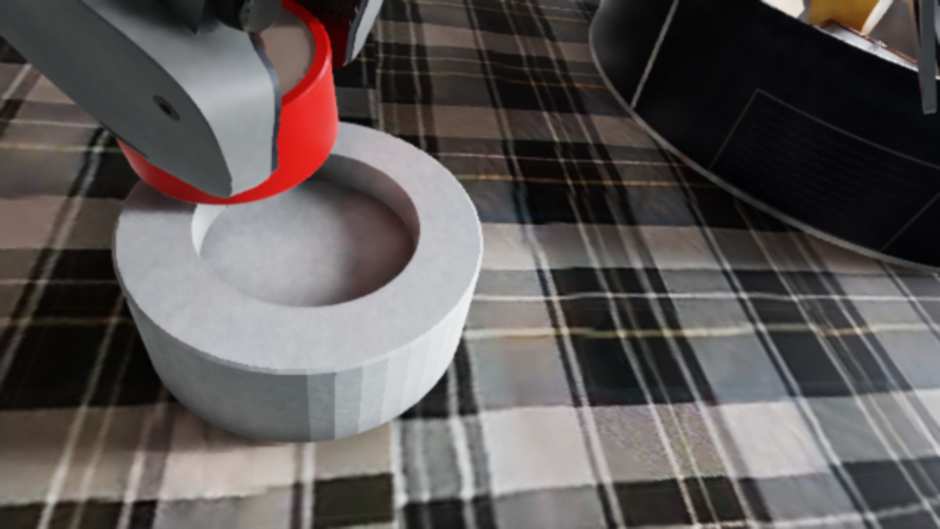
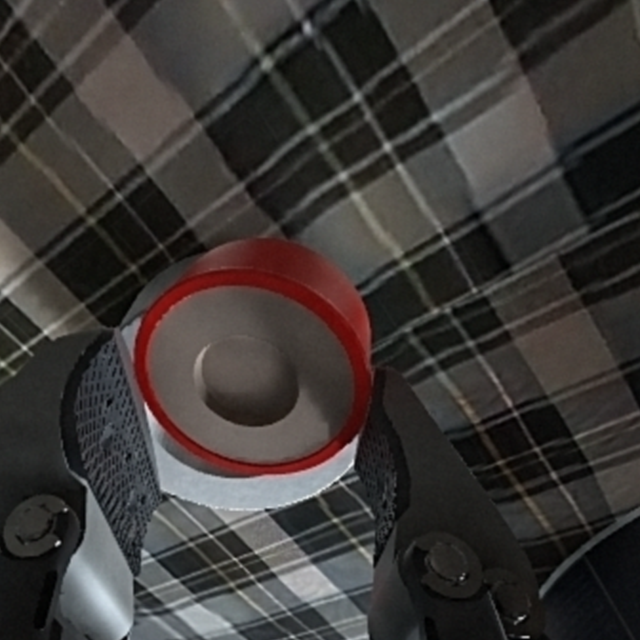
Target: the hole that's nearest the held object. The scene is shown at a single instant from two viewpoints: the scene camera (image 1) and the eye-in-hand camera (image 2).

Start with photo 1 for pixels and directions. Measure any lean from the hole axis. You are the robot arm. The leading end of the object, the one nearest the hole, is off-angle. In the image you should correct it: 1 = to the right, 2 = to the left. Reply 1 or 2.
2
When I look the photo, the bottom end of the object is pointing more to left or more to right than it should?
right
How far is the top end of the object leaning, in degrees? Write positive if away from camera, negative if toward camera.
-6°
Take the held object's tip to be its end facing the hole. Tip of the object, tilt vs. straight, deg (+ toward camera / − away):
-6°
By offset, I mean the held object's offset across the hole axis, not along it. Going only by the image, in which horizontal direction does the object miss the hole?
Leftward
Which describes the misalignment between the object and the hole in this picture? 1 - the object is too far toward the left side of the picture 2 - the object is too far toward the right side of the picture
1
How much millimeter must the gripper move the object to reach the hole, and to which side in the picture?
15.7 mm to the right
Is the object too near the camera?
No
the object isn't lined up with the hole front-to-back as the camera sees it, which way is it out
back, away from the camera
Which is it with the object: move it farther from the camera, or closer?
Move it closer to the camera, 29.6 mm.
